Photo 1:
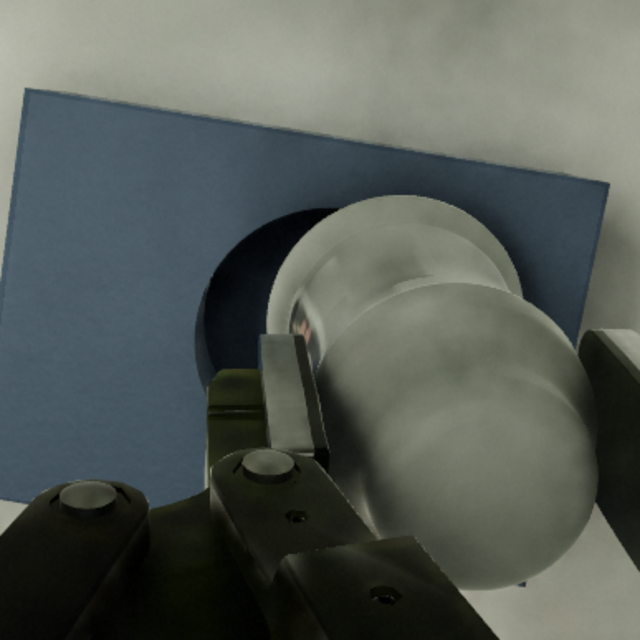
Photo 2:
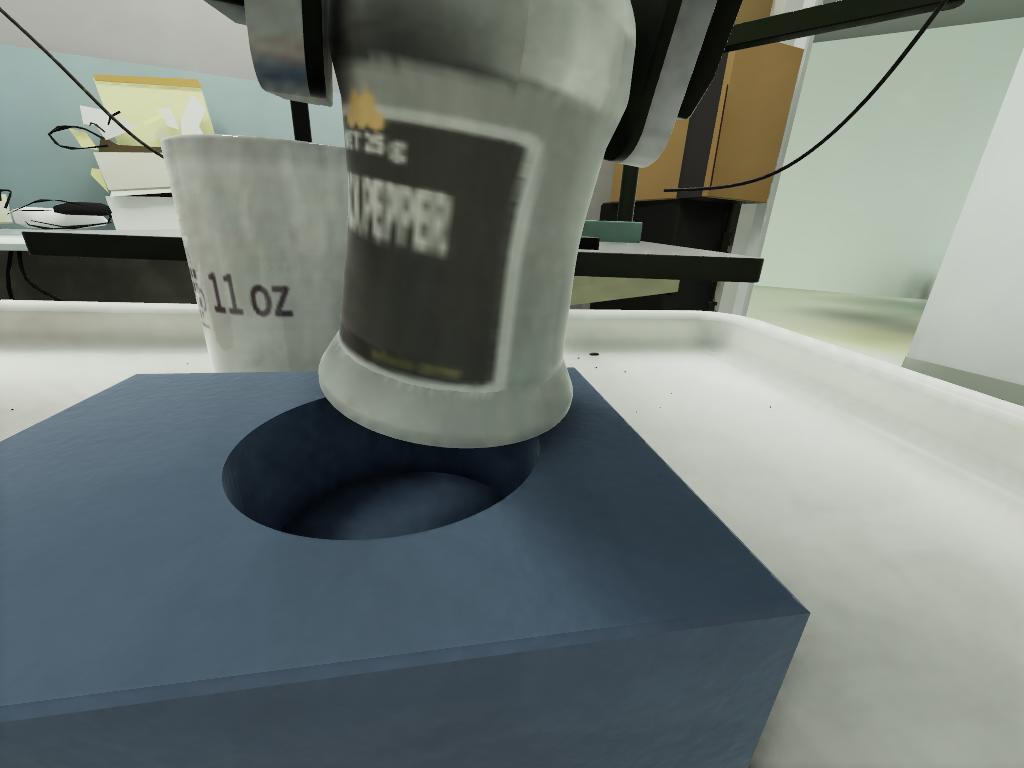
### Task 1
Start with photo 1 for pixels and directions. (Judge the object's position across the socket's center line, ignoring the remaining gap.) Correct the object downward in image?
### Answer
Yes
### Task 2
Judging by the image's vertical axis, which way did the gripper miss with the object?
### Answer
Up
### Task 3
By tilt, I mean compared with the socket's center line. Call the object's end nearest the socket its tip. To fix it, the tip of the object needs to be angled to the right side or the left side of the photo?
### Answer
It needs to be angled to the right side.
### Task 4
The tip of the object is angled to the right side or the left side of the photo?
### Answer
It is angled to the left side.
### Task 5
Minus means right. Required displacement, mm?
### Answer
11 mm
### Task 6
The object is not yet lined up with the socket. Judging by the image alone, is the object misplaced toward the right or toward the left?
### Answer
Toward the right
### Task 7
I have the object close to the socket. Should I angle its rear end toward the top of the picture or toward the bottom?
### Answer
Top
